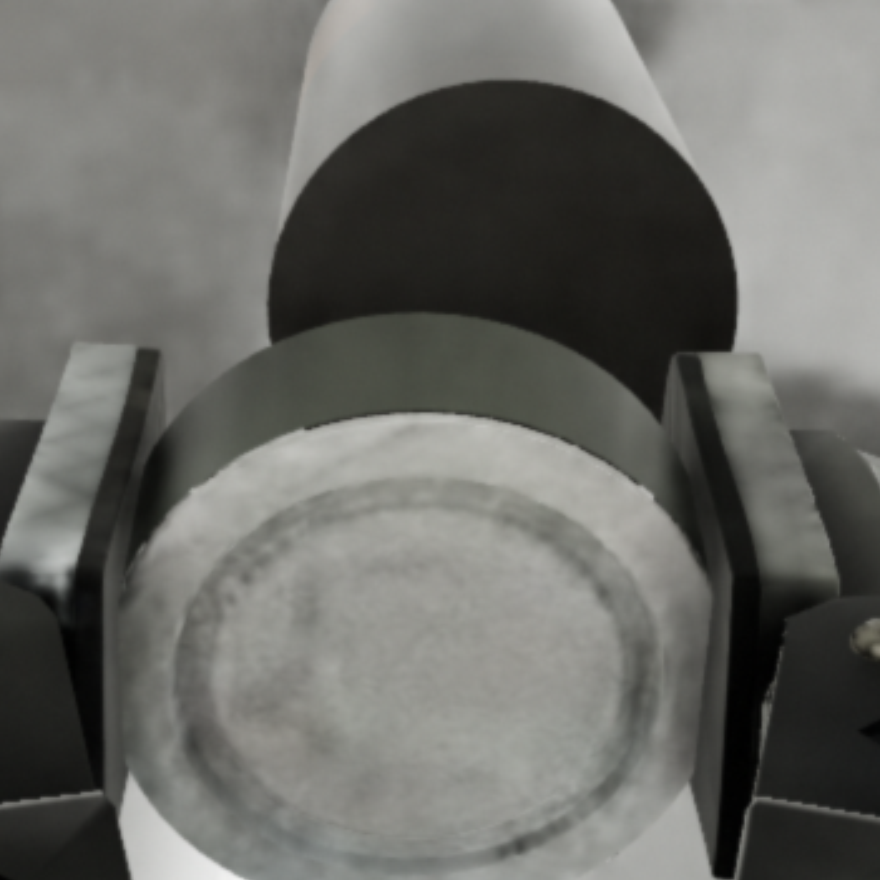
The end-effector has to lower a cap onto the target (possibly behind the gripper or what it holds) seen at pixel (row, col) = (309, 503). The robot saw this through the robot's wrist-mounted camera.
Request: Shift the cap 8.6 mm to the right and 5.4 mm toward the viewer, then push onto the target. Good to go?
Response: No. Tilt the cap's tail end 11.9° toward the viewer, pivoting on its leading end. Then make that move, and guide it straight on.
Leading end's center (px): (413, 563)
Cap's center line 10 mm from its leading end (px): (415, 655)
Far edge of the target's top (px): (522, 530)
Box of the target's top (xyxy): [266, 79, 739, 530]
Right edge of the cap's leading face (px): (701, 539)
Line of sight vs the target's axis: 18.3°
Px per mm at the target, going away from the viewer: 11.2
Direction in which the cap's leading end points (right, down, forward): [-0.04, -0.42, 0.91]

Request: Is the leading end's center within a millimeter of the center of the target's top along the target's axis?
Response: No
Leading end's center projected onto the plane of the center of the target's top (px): (408, 379)
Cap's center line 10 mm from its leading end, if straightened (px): (415, 627)
